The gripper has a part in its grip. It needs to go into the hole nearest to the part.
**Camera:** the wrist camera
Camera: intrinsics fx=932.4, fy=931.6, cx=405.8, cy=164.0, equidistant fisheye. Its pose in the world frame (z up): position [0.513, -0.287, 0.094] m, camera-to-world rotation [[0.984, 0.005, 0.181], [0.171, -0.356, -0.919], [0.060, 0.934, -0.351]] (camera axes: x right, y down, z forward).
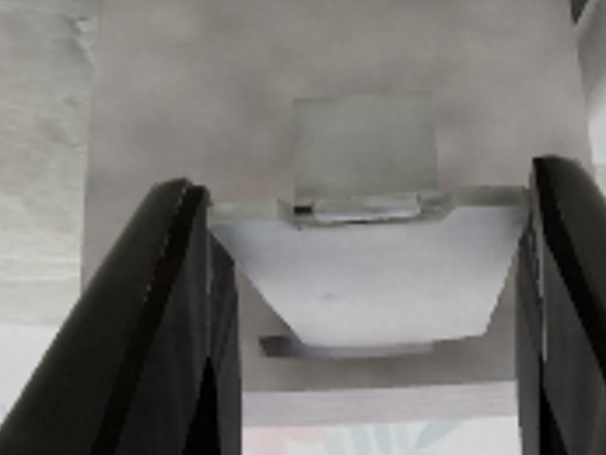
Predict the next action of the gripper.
Tilt the part's tail end 6° right, pivoting on its leading end. Shift the part 6.4 mm left and 0.9 mm up in the image. Then push it straight in.
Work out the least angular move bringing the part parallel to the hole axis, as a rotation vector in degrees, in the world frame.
[-1, 0, -6]
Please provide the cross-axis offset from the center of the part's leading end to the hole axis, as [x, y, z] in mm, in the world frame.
[-6.3, -0.6, -1.2]
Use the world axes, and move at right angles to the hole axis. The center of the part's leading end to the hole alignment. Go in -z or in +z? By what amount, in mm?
-z, 1.2 mm
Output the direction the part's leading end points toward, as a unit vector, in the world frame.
[0.19, -0.98, -0.01]
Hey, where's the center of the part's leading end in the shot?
[393, 335]
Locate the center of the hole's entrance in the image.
[345, 344]
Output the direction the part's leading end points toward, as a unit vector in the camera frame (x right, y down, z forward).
[0.02, 0.34, 0.94]
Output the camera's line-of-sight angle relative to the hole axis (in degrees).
10°
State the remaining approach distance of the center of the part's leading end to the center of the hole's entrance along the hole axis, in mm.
Unclear when looking along the axis: roughly 5 to 20 mm. A look from the side would settle it.
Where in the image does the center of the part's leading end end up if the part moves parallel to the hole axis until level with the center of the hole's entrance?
[387, 351]
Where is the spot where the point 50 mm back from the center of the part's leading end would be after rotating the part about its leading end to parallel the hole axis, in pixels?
[433, 230]
